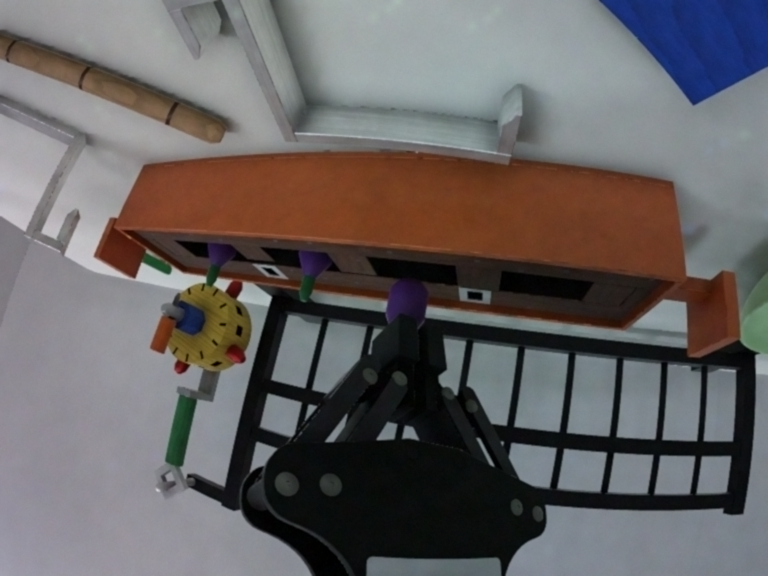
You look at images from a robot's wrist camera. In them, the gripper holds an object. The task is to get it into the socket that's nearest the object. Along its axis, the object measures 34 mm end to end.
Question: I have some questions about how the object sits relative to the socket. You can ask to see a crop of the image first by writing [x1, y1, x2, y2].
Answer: [330, 180, 500, 350]
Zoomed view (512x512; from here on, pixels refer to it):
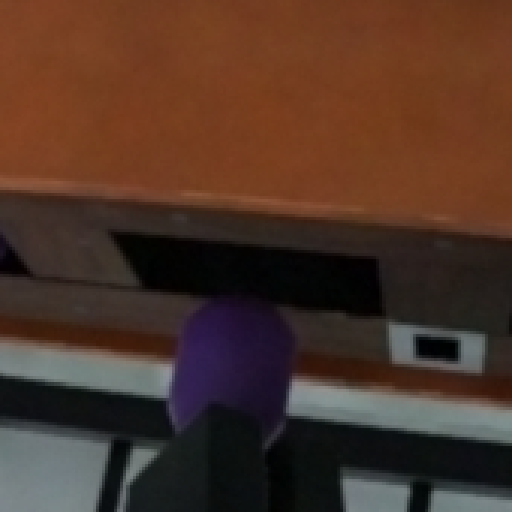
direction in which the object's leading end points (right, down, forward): [0.20, -0.88, 0.43]
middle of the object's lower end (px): (244, 313)
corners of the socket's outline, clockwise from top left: (99, 228), (379, 257), (386, 322), (138, 293)
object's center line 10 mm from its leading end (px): (231, 382)
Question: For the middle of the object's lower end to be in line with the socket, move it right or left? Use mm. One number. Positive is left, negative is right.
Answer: 0
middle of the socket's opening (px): (248, 276)
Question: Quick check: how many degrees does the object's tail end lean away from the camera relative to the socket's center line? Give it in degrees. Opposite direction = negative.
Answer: -7
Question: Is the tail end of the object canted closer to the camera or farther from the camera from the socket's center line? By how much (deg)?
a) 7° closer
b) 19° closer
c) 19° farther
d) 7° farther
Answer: a
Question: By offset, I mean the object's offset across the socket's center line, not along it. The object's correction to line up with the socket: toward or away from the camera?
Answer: Away
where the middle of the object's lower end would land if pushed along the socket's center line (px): (253, 269)
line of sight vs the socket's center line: 68°
